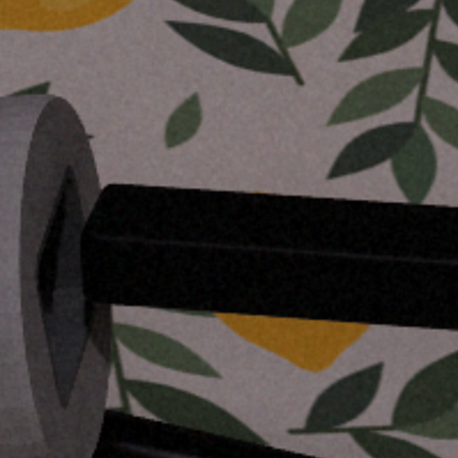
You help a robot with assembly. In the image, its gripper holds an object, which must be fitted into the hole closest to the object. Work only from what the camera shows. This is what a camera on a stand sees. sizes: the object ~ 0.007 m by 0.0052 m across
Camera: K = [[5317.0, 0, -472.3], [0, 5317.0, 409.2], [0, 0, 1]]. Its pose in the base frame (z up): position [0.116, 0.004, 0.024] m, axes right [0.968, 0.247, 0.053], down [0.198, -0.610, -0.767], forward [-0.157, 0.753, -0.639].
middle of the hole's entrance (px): (67, 286)
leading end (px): (90, 242)
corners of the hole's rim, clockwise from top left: (70, 167), (96, 300), (63, 406), (36, 272)
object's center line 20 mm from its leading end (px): (423, 266)
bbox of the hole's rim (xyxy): [36, 167, 96, 406]
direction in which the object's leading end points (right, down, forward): [-0.95, -0.08, 0.31]
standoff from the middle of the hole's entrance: 1.3 mm
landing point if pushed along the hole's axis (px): (69, 243)

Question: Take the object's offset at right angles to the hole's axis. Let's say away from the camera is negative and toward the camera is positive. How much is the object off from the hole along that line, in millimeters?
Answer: -1.0 mm

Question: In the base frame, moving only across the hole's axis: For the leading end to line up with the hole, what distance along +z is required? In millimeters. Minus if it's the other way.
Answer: -1.5

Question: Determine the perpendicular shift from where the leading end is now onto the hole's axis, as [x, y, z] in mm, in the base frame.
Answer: [0.5, -2.3, -1.5]

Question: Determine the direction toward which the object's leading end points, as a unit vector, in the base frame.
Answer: [-0.98, 0.05, -0.19]

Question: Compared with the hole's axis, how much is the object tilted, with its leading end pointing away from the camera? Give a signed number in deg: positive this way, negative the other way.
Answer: -1

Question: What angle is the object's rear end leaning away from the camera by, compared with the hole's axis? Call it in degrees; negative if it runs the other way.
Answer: 1

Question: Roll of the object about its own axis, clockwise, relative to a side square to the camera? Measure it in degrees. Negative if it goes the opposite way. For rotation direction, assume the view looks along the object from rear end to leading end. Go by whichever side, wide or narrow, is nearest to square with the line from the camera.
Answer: -29

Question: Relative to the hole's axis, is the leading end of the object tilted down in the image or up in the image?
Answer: up

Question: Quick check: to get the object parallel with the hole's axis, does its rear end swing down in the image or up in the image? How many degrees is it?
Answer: up, 7°

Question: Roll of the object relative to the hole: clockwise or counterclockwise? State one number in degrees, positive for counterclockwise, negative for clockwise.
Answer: -5

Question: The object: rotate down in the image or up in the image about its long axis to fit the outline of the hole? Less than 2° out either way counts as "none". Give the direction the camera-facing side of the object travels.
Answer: down
